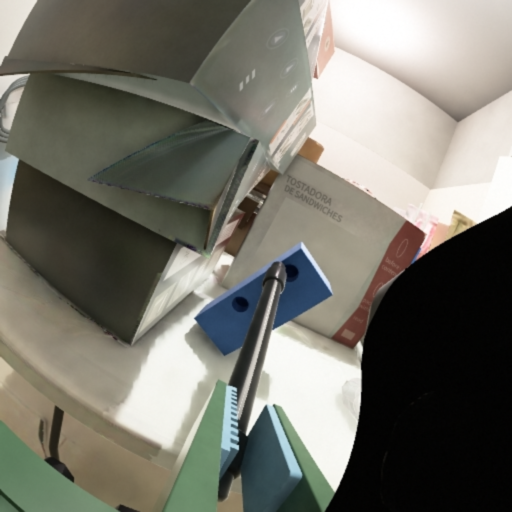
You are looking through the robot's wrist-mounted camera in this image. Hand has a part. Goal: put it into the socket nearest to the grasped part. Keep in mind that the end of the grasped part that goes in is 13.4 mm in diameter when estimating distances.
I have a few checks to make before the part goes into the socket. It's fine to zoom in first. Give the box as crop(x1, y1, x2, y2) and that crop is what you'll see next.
crop(230, 220, 330, 320)
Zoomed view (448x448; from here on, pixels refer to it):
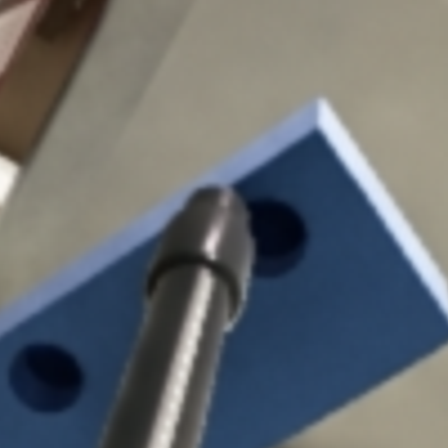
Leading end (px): [216, 213]
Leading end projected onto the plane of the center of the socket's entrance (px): [216, 211]
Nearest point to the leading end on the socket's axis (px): [265, 240]
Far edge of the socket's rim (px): [255, 277]
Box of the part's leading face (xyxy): [183, 183, 248, 243]
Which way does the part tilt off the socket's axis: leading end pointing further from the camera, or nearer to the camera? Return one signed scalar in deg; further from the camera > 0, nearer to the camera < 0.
-7.2
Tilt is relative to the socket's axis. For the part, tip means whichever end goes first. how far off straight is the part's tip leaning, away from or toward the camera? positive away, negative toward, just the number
-7.2°
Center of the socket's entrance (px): [266, 239]
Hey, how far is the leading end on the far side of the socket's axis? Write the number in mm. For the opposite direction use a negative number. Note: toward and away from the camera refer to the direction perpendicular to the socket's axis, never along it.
-3
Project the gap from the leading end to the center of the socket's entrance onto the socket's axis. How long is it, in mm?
Unclear at this size: roughly 0 to 6 mm. A closer look would settle it.
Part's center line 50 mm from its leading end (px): [184, 326]
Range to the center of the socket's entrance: 24.4 cm
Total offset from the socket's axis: 12 mm
